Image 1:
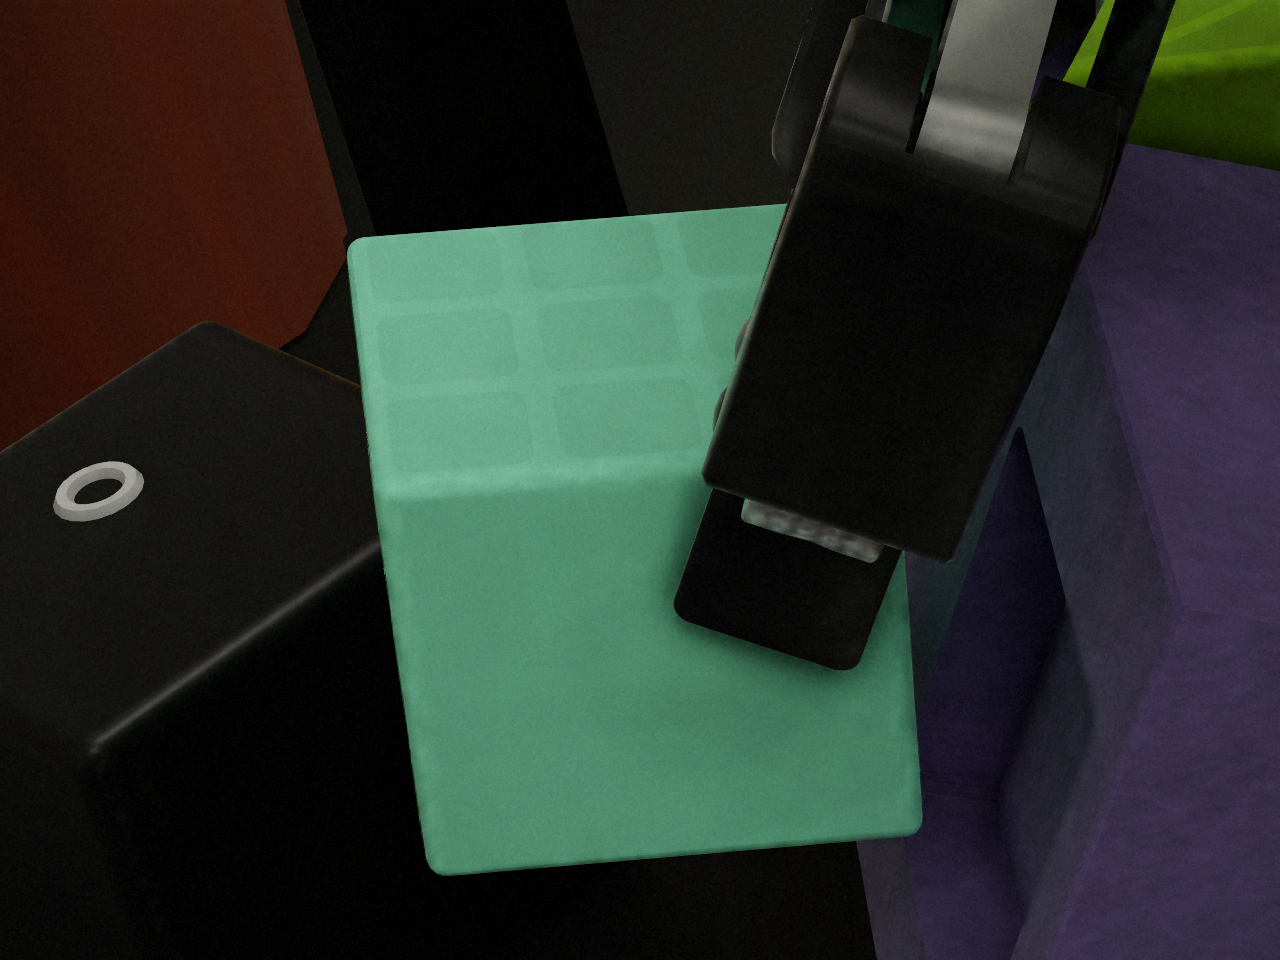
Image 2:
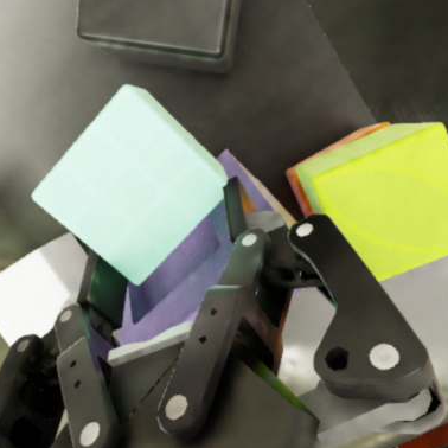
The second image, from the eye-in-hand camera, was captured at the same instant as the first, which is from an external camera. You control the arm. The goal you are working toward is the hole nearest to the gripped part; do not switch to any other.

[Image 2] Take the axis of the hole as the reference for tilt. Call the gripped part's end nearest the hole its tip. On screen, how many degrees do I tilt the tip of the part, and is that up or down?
3.4°, up

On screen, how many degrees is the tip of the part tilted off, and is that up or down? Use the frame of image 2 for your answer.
3.4°, down

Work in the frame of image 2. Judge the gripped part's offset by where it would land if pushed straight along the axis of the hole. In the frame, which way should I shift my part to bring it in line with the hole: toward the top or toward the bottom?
bottom

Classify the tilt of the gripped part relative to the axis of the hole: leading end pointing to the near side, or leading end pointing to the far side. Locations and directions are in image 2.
Near side

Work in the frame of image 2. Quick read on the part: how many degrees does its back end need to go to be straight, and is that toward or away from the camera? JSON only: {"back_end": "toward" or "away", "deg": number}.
{"back_end": "toward", "deg": 18.5}

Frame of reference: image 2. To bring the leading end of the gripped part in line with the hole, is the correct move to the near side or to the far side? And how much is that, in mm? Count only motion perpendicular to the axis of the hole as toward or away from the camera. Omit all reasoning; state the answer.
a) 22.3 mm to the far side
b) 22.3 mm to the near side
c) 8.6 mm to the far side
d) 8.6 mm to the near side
a

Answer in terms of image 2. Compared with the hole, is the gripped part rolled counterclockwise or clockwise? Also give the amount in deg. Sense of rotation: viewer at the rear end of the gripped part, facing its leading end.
2.3 degrees counterclockwise
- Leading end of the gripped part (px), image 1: [874, 511]
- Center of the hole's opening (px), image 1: [988, 756]
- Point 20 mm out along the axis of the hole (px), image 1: [823, 731]
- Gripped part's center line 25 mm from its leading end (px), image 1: [666, 539]
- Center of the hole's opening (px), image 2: [167, 255]
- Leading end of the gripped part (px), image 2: [185, 222]
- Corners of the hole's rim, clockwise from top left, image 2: [125, 262], [196, 193], [222, 245], [133, 326]
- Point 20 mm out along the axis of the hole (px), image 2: [139, 235]
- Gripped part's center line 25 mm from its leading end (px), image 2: [146, 187]
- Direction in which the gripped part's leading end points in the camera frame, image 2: [0.73, 0.65, 0.20]
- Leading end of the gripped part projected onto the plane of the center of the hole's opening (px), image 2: [206, 239]
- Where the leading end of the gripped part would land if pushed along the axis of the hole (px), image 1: [996, 531]

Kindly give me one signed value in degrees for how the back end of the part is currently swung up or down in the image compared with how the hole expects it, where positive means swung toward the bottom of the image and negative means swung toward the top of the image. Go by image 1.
+16.9°

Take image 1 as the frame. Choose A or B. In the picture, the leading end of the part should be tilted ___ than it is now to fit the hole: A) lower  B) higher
A

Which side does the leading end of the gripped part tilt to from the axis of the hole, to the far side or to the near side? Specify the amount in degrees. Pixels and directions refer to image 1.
8.5 degrees to the near side

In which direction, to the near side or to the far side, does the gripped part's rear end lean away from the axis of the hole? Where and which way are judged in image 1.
Far side
